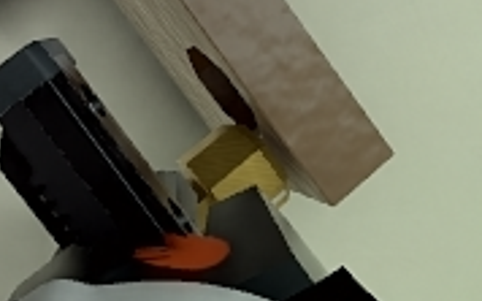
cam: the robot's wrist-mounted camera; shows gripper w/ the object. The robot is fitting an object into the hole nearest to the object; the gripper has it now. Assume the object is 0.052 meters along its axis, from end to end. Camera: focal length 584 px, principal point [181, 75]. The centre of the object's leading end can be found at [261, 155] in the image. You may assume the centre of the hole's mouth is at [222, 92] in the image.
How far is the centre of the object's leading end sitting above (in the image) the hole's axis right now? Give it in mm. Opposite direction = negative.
-21

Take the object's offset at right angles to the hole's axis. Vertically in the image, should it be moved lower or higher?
Higher

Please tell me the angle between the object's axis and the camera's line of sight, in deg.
77

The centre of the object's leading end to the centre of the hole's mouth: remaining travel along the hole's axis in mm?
2 mm

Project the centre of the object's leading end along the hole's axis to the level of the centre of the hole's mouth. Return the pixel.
[267, 150]

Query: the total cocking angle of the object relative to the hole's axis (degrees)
2
